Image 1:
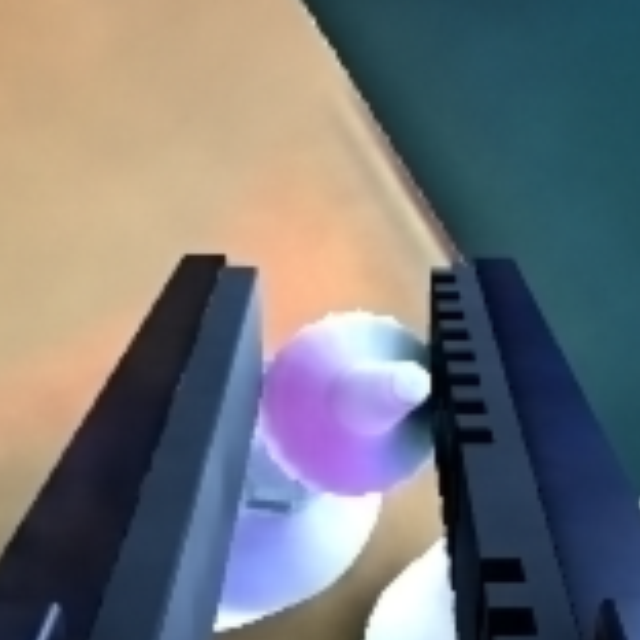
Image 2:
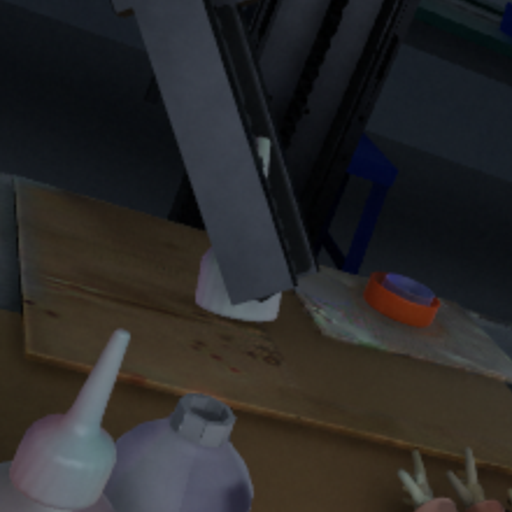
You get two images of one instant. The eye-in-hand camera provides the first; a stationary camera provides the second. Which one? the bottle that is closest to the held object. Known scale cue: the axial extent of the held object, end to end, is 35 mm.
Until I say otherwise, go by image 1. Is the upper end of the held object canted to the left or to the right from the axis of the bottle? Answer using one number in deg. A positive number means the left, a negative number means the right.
0

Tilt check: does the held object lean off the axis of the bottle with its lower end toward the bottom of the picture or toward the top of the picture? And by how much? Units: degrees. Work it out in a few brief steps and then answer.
Lower end at (342, 408)
30 mm back along its center line: (392, 386)
If it were straight, that would be at (396, 294)
The difference has a component of 88.6 px toward the bottom of the picture
At about 13.58 px/mm, that's 88.6 / 13.58 = 6.5 mm
Its upper end leans asin(6.5 / 30) = 13° that way, so its lower end points toward the top of the picture
Answer: Up, 13°
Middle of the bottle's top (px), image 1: (277, 450)
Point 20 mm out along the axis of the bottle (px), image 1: (291, 403)
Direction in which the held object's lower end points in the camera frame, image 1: [-0.19, 0.08, 0.98]
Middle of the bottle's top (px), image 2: (208, 408)
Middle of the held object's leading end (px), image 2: (236, 311)
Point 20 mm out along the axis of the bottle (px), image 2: (241, 328)
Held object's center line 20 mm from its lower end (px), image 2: (252, 214)
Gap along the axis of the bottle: 24.5 mm
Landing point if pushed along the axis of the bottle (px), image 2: (194, 413)
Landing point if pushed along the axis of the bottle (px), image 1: (316, 464)
